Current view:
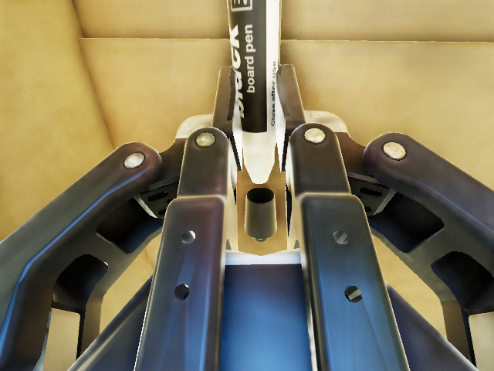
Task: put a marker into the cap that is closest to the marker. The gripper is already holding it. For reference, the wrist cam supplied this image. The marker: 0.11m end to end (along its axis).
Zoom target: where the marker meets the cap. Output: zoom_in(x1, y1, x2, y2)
zoom_in(160, 80, 340, 260)
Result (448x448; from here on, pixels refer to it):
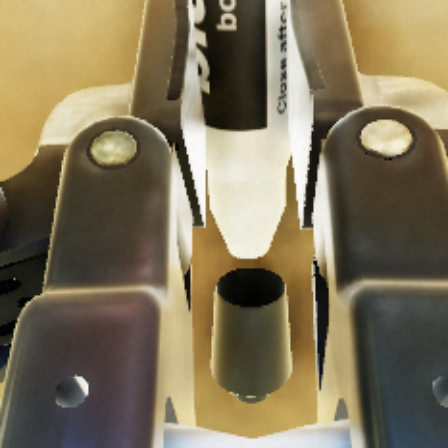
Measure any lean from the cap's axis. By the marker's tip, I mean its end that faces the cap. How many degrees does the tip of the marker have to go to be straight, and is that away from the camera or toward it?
3.0°, toward the camera
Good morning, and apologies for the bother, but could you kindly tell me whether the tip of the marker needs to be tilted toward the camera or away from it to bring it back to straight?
Toward
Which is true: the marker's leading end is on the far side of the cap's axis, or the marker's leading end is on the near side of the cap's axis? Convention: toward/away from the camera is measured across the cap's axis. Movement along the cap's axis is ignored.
Near side
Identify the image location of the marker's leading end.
(248, 247)
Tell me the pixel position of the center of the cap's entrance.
(250, 287)
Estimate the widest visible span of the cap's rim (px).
68 px
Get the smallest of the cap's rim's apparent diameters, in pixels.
39 px
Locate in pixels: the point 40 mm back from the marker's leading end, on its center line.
(242, 43)
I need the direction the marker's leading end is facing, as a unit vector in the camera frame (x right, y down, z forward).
[0.06, 0.81, 0.58]
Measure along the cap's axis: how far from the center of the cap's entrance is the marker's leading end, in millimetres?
11 mm
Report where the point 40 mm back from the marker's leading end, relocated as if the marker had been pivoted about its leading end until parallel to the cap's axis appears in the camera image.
(247, 40)
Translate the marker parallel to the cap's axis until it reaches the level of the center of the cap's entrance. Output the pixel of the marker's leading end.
(249, 293)
